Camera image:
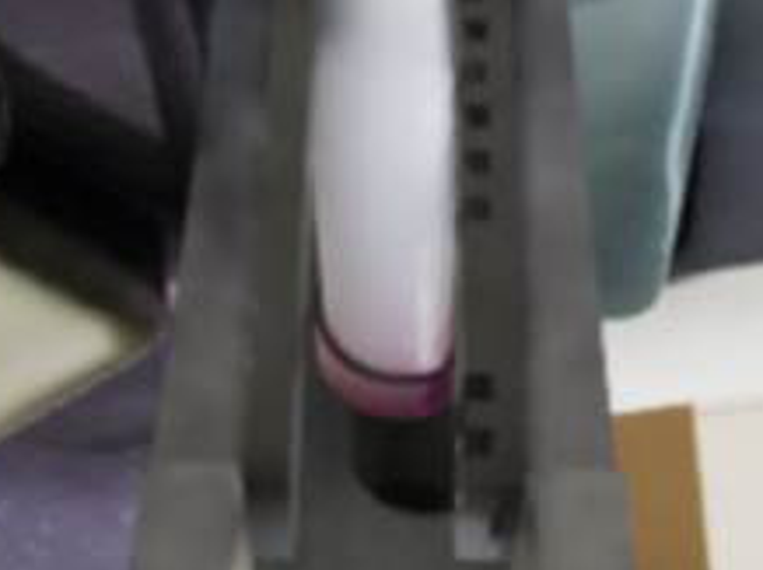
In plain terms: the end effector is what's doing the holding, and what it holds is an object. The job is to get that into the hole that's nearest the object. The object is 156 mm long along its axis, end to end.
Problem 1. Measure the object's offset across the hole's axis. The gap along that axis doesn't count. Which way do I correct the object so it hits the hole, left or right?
right

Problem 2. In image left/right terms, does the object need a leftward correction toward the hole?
No

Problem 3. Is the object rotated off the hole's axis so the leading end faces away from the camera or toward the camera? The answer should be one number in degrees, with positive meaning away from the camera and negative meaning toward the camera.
-1

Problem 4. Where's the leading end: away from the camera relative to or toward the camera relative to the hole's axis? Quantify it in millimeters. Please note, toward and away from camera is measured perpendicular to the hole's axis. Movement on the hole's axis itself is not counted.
away, 2 mm

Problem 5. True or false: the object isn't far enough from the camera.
False

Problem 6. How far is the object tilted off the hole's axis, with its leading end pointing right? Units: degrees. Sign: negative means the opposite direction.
-4

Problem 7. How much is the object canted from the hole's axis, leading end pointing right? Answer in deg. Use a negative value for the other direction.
-4

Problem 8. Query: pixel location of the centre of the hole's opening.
(414, 446)

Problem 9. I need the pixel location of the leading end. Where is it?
(387, 360)

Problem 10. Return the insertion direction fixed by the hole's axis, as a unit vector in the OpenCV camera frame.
[0.06, 0.62, 0.78]

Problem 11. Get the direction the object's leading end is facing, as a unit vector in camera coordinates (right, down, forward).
[0.00, 0.63, 0.77]

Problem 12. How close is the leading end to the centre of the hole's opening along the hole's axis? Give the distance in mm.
14 mm

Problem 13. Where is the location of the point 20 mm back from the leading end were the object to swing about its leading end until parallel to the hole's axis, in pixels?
(378, 239)

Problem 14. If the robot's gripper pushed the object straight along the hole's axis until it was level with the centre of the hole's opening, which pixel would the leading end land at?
(392, 434)
